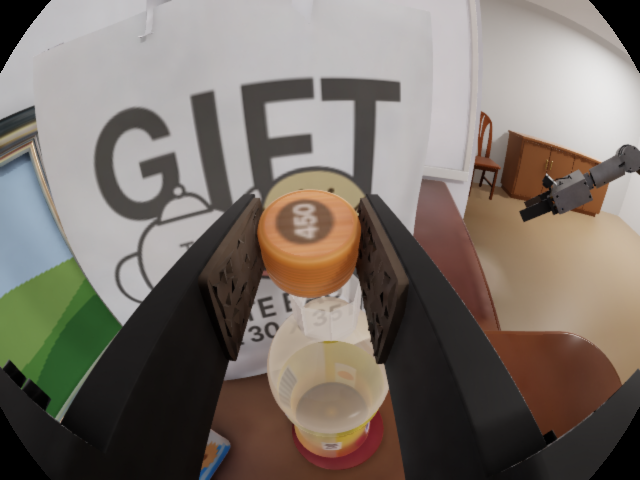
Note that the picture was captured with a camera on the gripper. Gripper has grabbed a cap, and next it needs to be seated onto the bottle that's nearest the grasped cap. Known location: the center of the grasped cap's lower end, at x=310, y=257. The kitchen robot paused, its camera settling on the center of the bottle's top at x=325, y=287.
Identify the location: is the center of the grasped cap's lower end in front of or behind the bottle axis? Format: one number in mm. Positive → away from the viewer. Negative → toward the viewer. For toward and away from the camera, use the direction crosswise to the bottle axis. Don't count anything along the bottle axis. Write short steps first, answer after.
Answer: Bottom at x=310, y=257, bottle at x=325, y=287
Gap along the axis ≈ 10.2 mm
Pushed straight on, it lands at x=312, y=279
Its miss has a component of 9.3 px away from the viewer
Scale that way ≈ 1.85 px/mm
Offset = 9.3 / 1.85 = 5.0 mm
Answer: 5.0
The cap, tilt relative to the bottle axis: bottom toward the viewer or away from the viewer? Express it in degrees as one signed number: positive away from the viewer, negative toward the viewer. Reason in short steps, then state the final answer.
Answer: If it were straight, the cap would be seen about 53° from end-on
It's seen about 35° from end-on
Its top leans 53 - 35 = 18° toward the viewer, so its bottom points away from the viewer
Answer: 18
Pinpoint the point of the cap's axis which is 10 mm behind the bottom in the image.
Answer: x=309, y=239
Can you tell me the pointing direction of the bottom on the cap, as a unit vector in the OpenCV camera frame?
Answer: [0.00, 0.63, 0.78]
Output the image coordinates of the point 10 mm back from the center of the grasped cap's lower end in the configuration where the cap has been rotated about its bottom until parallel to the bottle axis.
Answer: x=308, y=232
